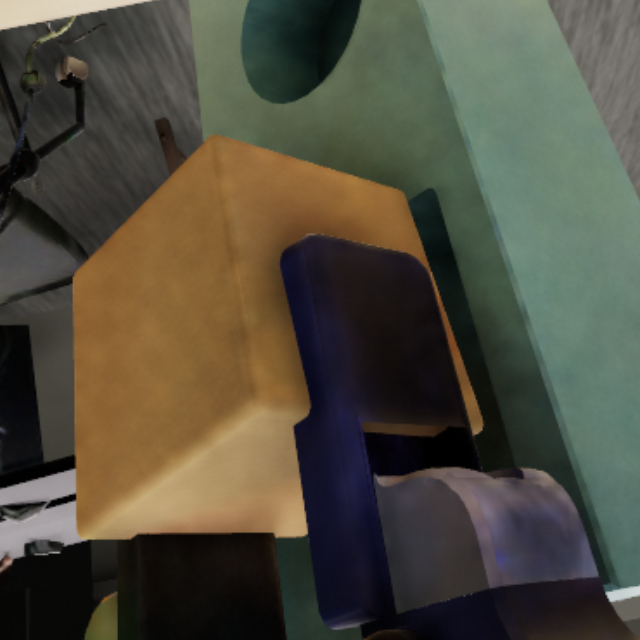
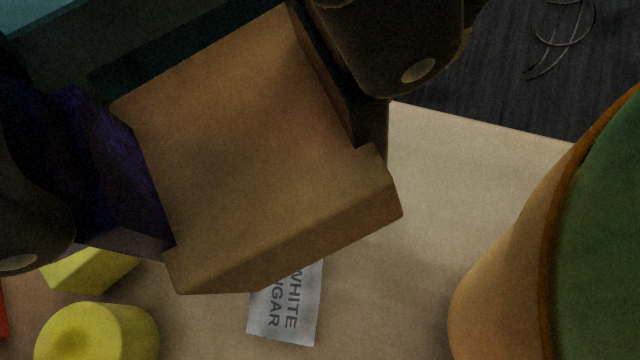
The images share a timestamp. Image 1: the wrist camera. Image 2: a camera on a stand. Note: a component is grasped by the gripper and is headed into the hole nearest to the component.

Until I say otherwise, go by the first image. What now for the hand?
Swing the component's rear end 2.6 degrees toward the bottom of the picture, pivoting on its leading end. Twist it 6.8 degrees clockwise, as seen from its rear end. Then push it straight in.
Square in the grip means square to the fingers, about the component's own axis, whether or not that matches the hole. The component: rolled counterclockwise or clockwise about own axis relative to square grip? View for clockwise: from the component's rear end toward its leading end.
Counterclockwise
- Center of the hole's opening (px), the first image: (371, 363)
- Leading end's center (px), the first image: (356, 357)
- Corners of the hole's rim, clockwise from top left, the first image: (271, 288), (433, 184), (519, 473), (308, 546)
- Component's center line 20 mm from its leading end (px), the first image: (250, 342)
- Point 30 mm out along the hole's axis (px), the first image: (207, 351)
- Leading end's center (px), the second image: (235, 90)
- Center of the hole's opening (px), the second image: (229, 77)
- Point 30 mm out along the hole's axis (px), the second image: (290, 200)
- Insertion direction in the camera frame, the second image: [-0.44, -0.83, 0.33]
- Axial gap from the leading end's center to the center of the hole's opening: 3.0 mm
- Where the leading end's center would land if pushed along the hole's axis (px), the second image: (230, 79)
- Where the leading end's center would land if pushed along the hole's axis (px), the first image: (371, 358)
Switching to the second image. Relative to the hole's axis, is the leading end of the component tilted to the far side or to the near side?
Near side
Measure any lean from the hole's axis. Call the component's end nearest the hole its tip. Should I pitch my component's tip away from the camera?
Yes.
